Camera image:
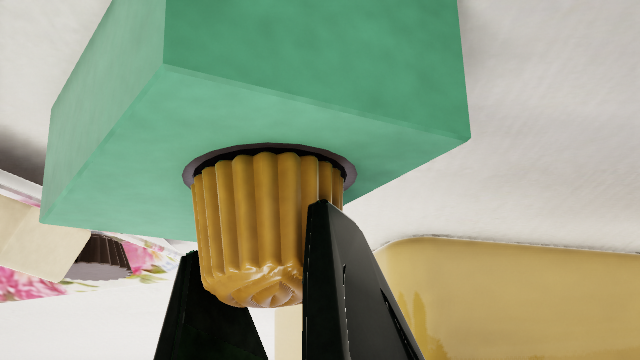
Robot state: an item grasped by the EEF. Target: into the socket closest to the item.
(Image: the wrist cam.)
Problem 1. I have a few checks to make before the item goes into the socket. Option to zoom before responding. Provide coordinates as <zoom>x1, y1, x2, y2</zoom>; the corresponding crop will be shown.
<zoom>110, 70, 400, 360</zoom>
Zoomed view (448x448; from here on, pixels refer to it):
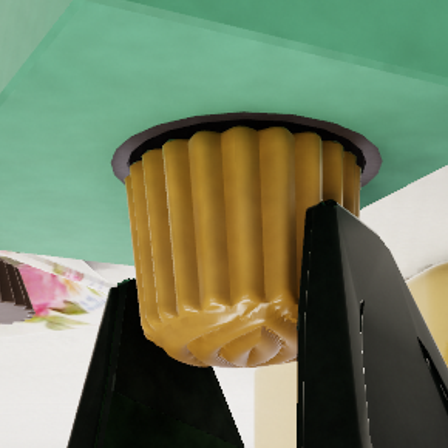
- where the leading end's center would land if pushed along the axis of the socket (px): (243, 162)
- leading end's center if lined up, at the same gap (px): (247, 181)
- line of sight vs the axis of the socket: 69.8°
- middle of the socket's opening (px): (247, 168)
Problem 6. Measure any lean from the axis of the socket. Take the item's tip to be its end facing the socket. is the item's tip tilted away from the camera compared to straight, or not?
yes
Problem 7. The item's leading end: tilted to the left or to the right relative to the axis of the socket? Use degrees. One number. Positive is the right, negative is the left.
-2.3
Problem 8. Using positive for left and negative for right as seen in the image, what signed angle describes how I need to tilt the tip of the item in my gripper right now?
-2.3°
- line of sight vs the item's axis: 68.5°
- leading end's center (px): (243, 175)
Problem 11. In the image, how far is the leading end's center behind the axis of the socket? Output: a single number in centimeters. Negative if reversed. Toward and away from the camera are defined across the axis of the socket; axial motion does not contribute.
-0.21
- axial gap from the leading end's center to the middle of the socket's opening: 0.17 cm
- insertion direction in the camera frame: [-0.03, -0.94, 0.34]
